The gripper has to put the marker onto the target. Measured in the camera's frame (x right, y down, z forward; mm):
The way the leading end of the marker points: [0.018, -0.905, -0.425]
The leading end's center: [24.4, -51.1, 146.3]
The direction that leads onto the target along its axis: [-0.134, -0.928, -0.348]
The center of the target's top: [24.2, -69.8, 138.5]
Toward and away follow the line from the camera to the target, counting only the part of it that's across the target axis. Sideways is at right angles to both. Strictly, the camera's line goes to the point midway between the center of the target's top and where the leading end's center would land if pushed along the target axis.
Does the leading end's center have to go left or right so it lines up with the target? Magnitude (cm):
right, 0.26 cm
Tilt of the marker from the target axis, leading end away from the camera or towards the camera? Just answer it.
towards
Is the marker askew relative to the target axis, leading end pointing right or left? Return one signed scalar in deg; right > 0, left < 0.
9.3
